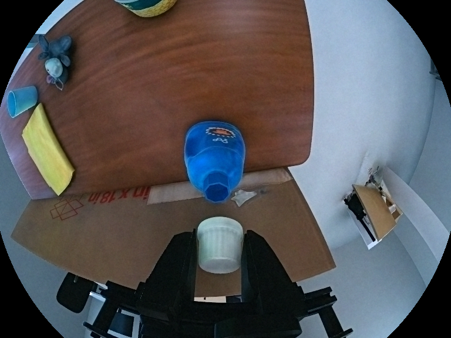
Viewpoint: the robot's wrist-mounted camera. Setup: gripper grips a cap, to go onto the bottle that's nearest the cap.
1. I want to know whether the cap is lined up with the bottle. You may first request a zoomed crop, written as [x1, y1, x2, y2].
[160, 170, 290, 300]
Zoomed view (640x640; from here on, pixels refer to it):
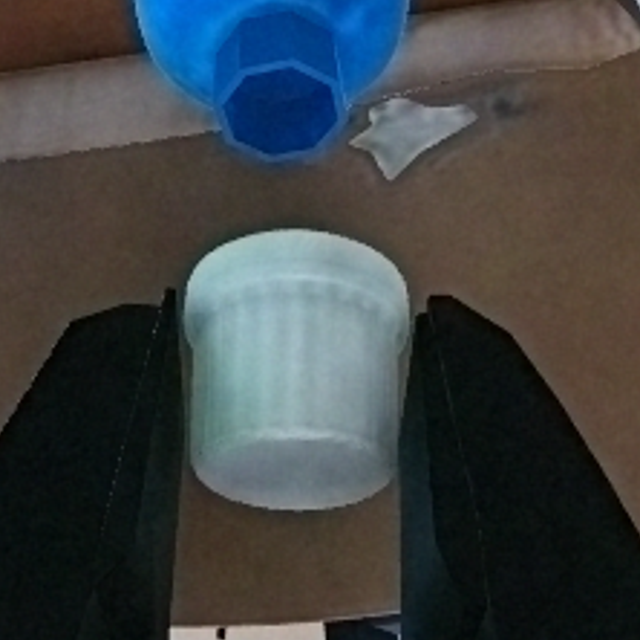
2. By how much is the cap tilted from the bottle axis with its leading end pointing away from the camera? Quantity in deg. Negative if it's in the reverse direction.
0
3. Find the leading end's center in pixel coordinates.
(297, 295)
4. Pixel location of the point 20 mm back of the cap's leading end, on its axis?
(294, 446)
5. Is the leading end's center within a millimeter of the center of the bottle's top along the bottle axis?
no
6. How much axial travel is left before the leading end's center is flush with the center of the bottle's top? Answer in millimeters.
34 mm
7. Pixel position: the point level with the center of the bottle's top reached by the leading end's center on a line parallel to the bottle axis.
(286, 110)
